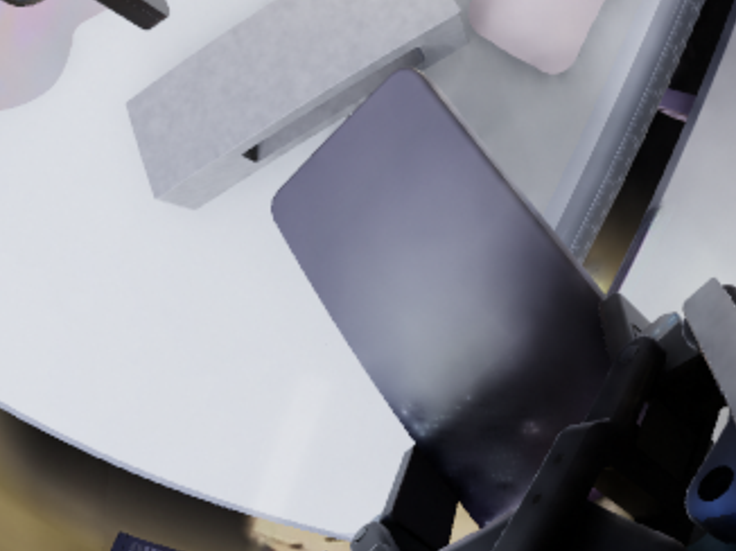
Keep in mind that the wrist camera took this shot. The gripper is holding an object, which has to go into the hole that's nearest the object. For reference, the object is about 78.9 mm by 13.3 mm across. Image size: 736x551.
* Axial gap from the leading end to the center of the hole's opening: 14.3 mm
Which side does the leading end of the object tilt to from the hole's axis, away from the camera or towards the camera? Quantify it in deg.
Away, 7°
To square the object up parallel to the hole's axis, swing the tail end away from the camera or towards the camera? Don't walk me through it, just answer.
Away
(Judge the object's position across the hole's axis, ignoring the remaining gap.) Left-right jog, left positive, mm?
-3.0 mm
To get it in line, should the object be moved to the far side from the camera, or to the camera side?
To the far side from the camera, 5.2 mm.
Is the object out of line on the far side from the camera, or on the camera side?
On the camera side, 5.2 mm.
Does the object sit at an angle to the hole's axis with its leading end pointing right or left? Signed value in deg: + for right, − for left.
-6
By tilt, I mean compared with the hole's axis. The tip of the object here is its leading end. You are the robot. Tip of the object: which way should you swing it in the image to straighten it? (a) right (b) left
a
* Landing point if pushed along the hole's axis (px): (323, 104)
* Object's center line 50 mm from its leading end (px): (413, 247)
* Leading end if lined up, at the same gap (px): (348, 137)
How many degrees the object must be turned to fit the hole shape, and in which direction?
16° clockwise
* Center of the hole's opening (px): (332, 106)
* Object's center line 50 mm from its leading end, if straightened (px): (402, 258)
